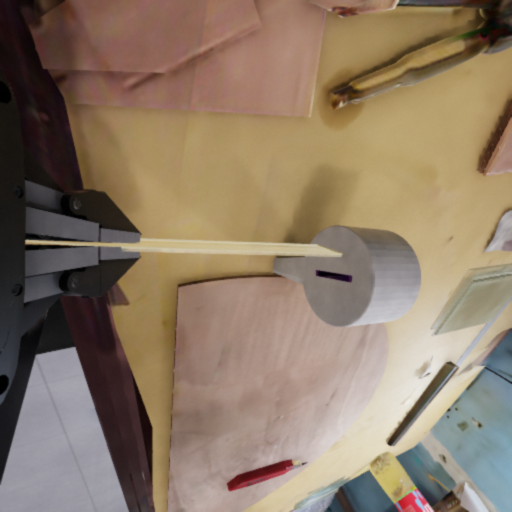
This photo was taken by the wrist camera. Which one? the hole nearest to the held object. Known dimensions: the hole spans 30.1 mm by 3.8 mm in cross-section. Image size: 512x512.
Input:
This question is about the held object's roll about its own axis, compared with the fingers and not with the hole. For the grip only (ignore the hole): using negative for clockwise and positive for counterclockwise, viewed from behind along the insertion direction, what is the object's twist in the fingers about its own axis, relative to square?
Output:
-11°

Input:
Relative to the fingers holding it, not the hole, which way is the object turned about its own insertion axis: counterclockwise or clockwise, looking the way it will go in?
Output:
Clockwise

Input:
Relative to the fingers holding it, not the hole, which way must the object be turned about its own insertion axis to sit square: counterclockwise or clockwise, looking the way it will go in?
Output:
Counterclockwise

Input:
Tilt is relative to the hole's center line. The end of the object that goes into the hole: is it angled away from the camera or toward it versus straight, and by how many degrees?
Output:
Toward the camera, 11°

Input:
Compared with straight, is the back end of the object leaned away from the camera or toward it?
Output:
Away from the camera

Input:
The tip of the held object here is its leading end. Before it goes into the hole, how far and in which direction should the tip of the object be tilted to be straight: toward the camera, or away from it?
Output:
11° away from the camera

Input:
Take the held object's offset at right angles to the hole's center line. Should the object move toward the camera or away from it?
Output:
away

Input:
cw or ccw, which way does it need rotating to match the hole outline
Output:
ccw

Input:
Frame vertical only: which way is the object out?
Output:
Toward the top

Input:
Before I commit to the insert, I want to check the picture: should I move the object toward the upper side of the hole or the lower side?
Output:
Move it toward the lower side in the picture.

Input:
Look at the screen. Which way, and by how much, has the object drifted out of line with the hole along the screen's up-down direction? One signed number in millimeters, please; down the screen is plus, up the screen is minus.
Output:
-17.0 mm
